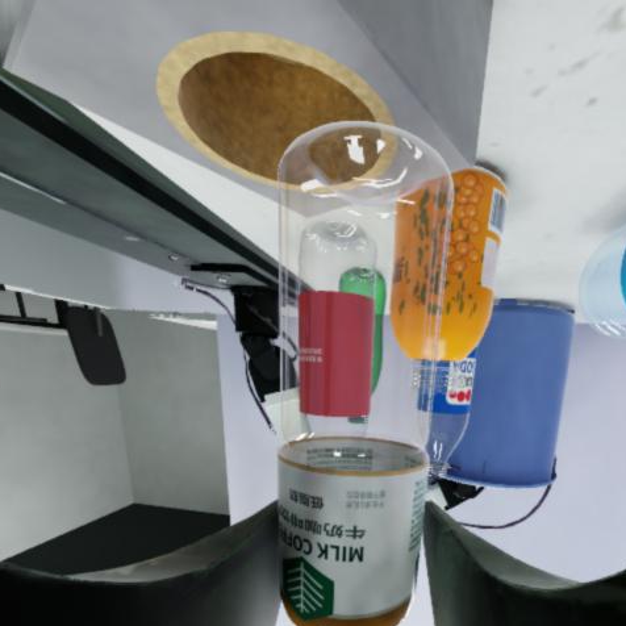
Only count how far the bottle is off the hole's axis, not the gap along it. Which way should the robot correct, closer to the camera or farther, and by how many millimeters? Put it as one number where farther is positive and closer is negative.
+6.4 mm

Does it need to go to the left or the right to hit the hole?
left

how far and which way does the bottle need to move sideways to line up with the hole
23.2 mm left
